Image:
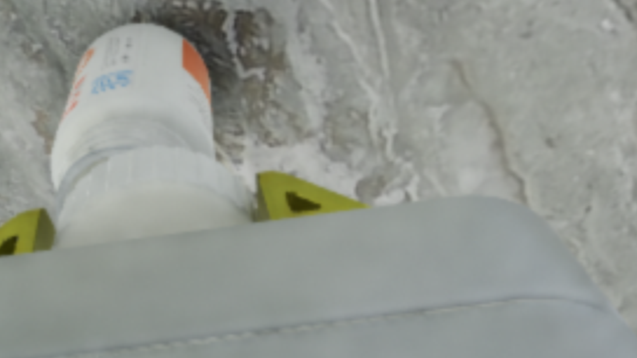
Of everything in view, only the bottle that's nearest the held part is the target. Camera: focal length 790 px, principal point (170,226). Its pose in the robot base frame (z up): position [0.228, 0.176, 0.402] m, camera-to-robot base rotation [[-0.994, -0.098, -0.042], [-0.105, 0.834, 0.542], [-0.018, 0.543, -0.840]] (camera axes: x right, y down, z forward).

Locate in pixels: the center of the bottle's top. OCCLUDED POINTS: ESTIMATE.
(127,212)
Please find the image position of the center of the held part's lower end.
(160,243)
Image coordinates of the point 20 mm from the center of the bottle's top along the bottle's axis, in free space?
(122,260)
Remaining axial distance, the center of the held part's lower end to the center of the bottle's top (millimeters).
31 mm
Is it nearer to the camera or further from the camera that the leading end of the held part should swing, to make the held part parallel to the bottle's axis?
nearer
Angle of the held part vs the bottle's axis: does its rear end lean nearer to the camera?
yes
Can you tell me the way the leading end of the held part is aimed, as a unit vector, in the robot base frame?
[0.03, 0.13, -0.99]
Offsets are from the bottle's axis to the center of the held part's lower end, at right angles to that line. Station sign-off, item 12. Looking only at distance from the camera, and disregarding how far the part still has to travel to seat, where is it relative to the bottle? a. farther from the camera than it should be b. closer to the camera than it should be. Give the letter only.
b
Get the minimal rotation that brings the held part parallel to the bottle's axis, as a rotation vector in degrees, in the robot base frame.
[-7, 2, 0]
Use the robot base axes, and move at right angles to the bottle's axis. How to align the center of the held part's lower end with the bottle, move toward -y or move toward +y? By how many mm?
+y, 13 mm
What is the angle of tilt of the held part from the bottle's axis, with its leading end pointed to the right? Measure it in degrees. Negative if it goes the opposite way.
-1.7
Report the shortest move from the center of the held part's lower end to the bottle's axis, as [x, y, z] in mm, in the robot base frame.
[7.5, 12.8, 0.0]
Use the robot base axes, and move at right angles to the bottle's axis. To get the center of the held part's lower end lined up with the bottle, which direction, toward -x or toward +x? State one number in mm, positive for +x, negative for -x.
7
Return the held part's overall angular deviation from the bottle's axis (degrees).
7.5°
